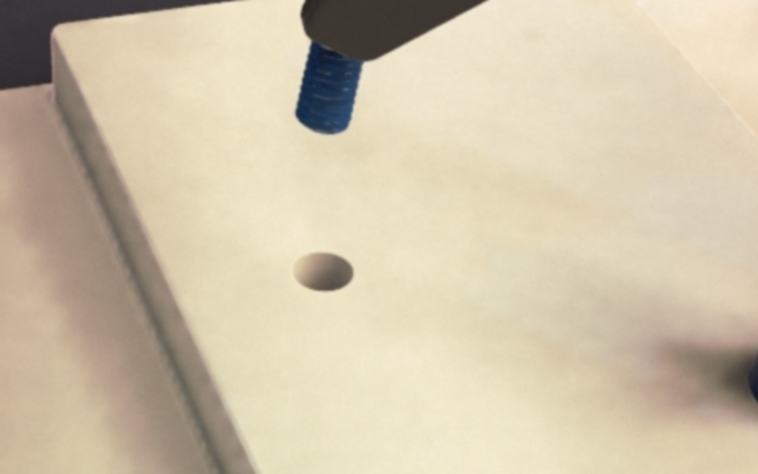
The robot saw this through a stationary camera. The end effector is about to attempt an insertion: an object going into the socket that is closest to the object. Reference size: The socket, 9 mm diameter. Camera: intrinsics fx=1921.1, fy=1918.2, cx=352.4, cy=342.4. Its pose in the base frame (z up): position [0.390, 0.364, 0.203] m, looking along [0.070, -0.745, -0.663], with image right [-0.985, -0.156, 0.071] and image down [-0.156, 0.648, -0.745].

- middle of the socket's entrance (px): (322, 270)
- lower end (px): (321, 119)
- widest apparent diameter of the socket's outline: 60 px
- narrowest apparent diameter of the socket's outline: 38 px
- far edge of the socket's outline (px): (323, 251)
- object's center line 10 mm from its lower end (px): (336, 60)
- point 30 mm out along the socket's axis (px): (335, 105)
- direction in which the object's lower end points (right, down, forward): [-0.20, 0.74, 0.64]
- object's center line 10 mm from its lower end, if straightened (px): (326, 59)
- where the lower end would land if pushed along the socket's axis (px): (310, 271)
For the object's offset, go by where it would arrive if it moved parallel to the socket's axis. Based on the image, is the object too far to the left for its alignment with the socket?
Yes
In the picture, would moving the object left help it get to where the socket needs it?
No
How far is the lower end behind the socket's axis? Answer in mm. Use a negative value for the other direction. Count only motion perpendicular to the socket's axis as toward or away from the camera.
-0.3
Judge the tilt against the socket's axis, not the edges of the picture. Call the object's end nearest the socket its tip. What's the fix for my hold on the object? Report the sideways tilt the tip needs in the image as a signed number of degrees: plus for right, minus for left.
8°
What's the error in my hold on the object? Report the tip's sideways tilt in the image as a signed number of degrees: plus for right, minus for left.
-8°
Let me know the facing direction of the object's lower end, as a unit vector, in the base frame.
[0.13, 0.03, -0.99]
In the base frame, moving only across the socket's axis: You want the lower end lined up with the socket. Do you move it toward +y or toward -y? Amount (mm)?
0.5 mm -y
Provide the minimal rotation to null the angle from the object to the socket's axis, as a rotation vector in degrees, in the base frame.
[-2, 7, 0]
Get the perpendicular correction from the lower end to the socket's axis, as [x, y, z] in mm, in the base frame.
[-1.7, -0.5, 0.0]
